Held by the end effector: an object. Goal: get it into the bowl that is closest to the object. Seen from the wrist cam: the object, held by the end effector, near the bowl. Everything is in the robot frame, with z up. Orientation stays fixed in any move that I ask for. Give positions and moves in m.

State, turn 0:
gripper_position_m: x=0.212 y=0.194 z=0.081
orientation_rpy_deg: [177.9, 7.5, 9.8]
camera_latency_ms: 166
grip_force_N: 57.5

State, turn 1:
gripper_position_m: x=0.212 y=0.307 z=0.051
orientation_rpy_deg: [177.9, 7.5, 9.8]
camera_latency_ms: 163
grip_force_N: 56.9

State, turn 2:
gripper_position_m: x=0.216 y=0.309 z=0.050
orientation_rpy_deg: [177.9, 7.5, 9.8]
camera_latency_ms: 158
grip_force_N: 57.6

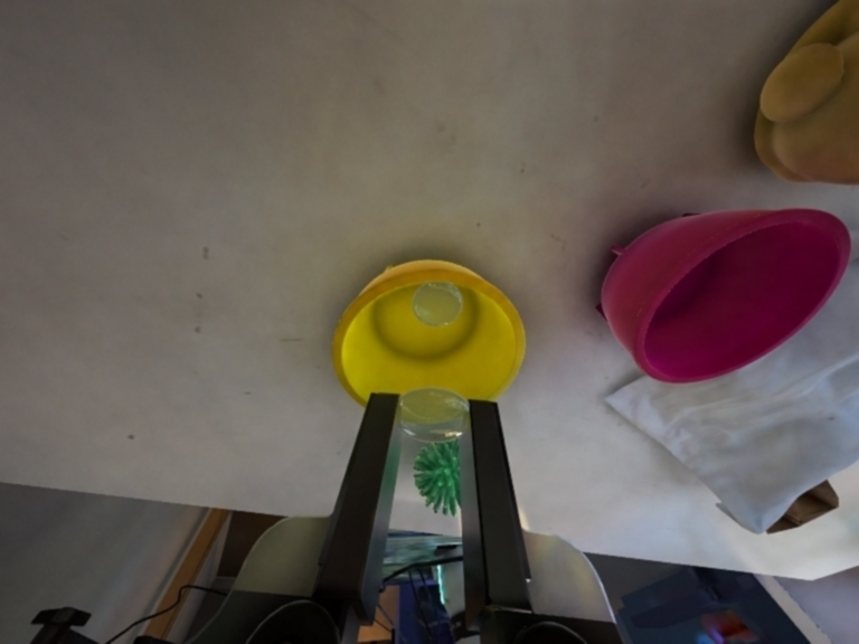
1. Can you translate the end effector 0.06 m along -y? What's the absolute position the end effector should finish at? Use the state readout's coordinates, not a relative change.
x=0.216 y=0.249 z=0.050
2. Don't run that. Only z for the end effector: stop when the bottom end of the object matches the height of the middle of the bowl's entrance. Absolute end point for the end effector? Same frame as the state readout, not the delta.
x=0.216 y=0.309 z=0.035
